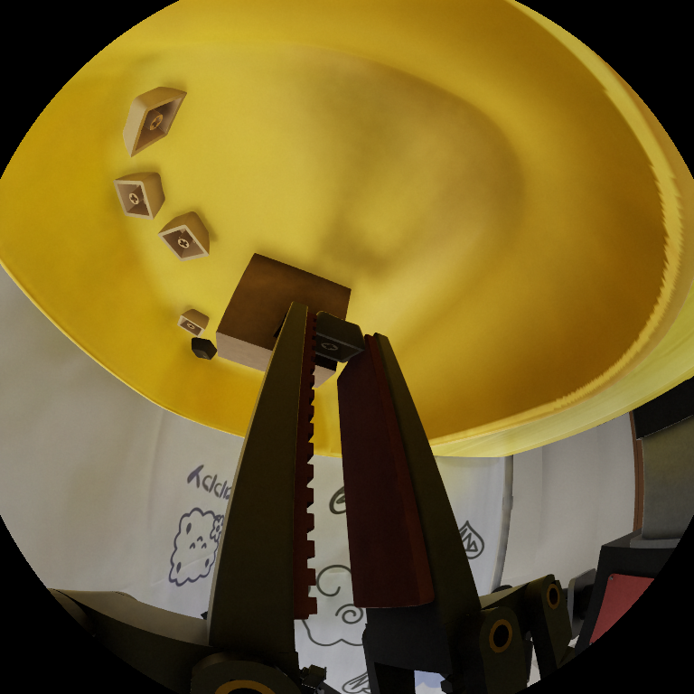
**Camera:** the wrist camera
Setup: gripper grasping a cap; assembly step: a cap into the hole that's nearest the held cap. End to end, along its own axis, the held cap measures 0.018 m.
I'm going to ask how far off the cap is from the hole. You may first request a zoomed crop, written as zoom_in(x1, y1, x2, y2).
zoom_in(220, 270, 360, 410)
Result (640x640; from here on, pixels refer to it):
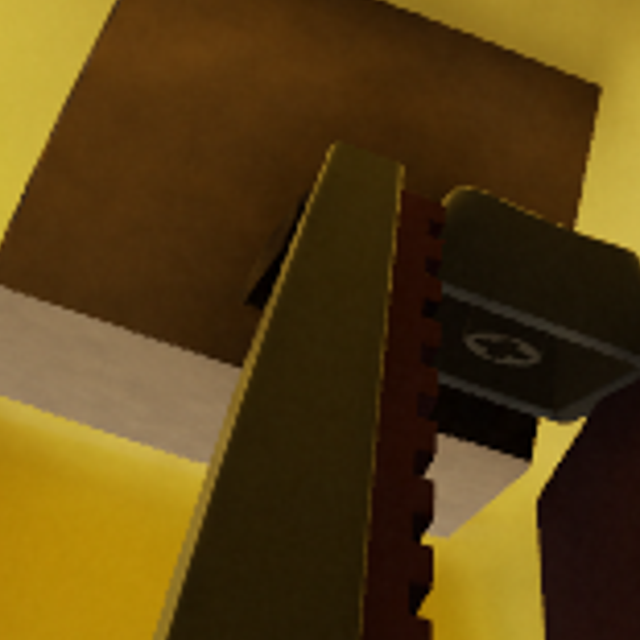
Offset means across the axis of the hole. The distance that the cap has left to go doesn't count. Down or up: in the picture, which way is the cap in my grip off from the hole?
down
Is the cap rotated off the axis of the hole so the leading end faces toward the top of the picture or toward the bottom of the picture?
Up
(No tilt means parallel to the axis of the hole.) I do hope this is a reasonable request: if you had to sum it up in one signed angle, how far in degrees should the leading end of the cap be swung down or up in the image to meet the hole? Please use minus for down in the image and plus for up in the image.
-10°
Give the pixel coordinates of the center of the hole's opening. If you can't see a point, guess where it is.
(377, 279)
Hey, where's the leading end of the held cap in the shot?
(472, 330)
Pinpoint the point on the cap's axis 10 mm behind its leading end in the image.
(519, 295)
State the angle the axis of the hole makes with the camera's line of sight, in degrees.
30
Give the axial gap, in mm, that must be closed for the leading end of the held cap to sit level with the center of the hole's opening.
3.8 mm
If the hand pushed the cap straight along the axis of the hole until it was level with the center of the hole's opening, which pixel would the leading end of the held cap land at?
(457, 349)
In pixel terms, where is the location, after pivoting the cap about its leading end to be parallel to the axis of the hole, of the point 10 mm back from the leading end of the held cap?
(519, 271)
